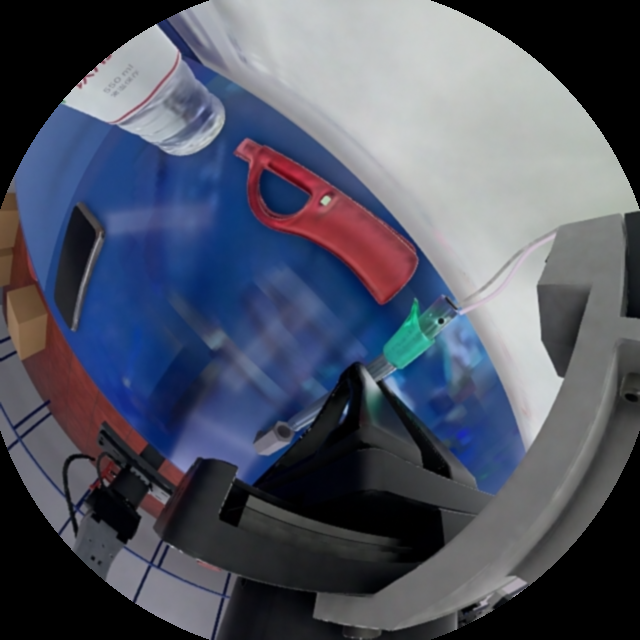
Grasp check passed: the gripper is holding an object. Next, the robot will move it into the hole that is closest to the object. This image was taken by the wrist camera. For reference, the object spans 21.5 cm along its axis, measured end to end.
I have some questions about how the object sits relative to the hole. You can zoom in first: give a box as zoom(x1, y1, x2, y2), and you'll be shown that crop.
zoom(240, 370, 340, 470)
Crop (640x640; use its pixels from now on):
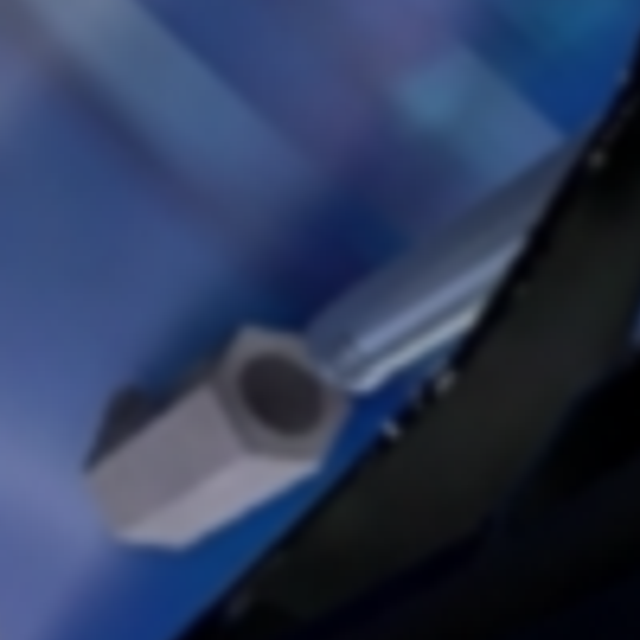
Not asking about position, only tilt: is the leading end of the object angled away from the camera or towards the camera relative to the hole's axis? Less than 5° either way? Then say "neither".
neither
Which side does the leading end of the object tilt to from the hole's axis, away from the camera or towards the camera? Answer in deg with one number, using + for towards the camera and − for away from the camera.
-2
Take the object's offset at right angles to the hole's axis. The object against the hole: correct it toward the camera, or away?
away
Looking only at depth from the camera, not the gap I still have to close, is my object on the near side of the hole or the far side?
It's on the near side.
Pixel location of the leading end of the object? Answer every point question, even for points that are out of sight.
[339, 356]
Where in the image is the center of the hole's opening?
[281, 395]
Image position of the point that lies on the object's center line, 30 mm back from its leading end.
[482, 262]
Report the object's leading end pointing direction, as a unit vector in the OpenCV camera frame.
[-0.55, 0.63, 0.55]
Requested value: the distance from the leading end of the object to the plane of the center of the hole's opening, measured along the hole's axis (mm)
21.3 mm
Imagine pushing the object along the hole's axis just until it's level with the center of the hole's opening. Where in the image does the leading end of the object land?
[257, 413]
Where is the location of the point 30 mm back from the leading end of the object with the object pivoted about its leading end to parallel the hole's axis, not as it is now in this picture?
[483, 250]
